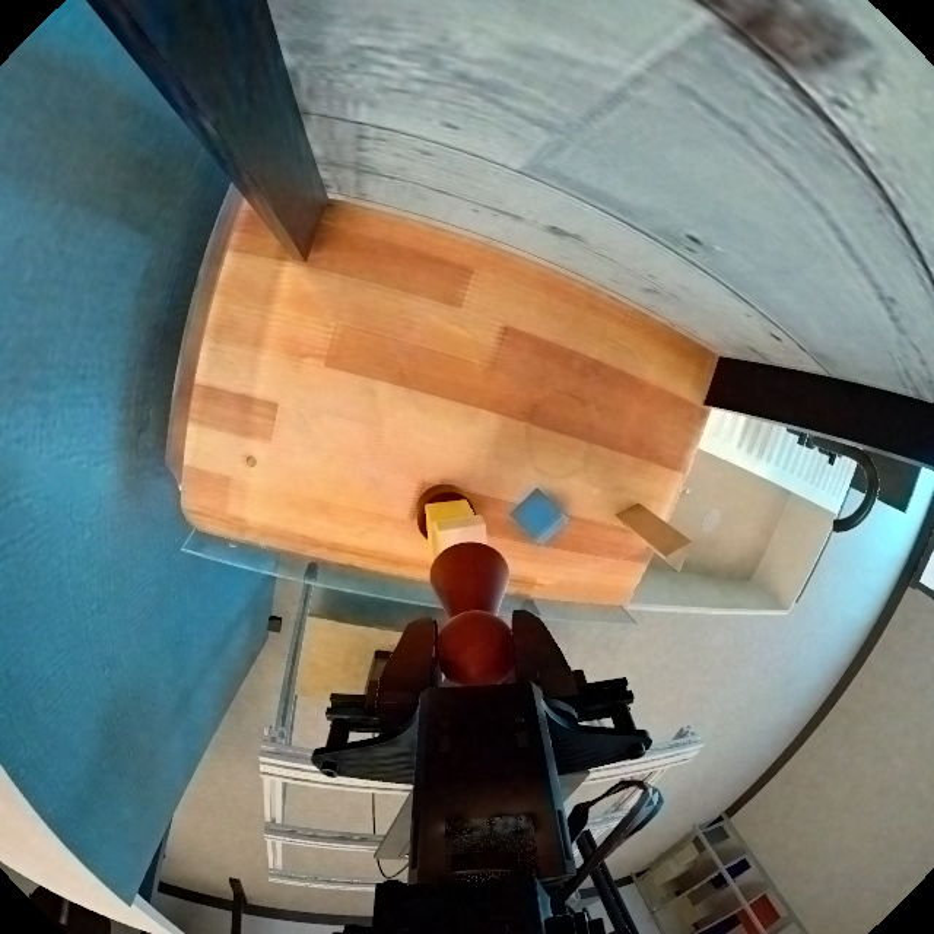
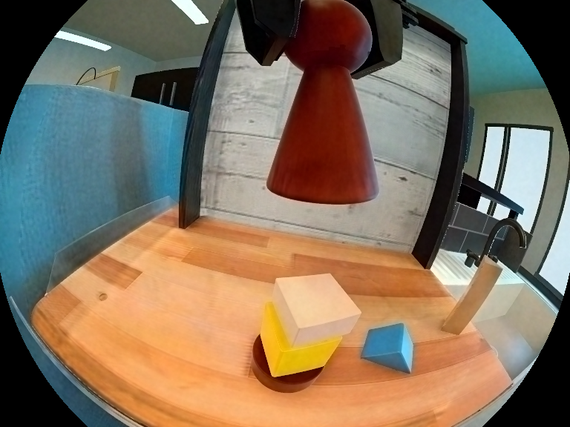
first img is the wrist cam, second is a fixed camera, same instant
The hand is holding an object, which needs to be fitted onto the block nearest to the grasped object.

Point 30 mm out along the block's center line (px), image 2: (339, 231)
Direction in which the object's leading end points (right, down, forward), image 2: [-0.01, 0.93, 0.36]
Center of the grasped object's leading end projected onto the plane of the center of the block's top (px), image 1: (454, 536)
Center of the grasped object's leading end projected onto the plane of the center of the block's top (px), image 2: (298, 283)
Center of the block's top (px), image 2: (317, 295)
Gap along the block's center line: 42 mm
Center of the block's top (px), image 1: (464, 548)
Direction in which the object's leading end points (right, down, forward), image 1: [-0.03, -0.30, 0.95]
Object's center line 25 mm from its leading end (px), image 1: (471, 605)
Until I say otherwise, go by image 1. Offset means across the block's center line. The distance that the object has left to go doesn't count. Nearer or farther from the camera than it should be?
nearer
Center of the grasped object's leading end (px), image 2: (322, 187)
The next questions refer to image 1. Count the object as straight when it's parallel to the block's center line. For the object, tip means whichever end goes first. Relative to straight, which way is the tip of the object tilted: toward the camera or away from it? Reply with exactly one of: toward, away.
away
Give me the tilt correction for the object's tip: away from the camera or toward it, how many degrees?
Toward the camera, 4°
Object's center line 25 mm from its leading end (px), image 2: (325, 115)
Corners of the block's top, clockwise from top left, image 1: (437, 531), (486, 523), (488, 564), (442, 572)
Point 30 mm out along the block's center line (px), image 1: (475, 575)
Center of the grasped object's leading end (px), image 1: (469, 575)
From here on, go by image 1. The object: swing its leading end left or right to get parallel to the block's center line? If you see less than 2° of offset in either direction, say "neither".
Left
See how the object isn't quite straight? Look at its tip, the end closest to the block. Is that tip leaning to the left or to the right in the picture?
Right
